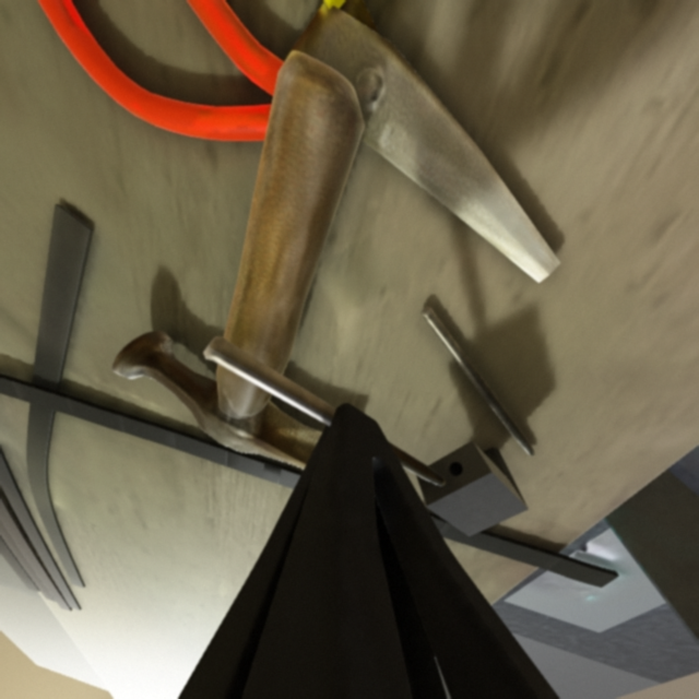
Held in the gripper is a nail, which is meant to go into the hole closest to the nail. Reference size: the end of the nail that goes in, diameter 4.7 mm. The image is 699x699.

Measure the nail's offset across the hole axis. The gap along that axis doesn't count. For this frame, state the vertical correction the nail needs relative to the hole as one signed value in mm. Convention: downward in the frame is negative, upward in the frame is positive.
+7.4 mm
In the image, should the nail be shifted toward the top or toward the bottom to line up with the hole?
Toward the top
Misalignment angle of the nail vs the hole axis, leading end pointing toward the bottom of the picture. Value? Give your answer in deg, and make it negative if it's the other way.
-4
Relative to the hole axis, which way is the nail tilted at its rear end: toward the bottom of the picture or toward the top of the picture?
Down
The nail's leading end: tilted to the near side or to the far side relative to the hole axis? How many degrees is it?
Far side, 5°
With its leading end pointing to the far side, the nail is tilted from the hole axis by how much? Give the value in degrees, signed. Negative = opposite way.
5
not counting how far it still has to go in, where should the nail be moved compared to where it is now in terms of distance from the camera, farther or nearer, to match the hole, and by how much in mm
nearer, 1.1 mm
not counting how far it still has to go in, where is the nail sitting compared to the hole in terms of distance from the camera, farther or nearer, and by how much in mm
farther, 1.1 mm
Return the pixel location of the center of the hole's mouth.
(455, 468)
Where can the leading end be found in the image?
(441, 481)
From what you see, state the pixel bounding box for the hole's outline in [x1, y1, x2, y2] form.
[449, 461, 462, 476]
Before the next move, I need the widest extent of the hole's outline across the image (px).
14 px
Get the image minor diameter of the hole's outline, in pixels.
14 px
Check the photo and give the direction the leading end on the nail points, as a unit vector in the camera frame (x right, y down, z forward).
[0.66, 0.55, 0.50]
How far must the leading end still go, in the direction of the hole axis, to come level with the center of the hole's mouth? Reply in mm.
1.0 mm
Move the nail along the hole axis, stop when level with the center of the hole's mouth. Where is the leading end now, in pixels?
(442, 482)
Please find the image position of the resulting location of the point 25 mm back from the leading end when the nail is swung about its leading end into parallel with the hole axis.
(405, 452)
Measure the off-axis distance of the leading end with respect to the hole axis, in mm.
7.5 mm
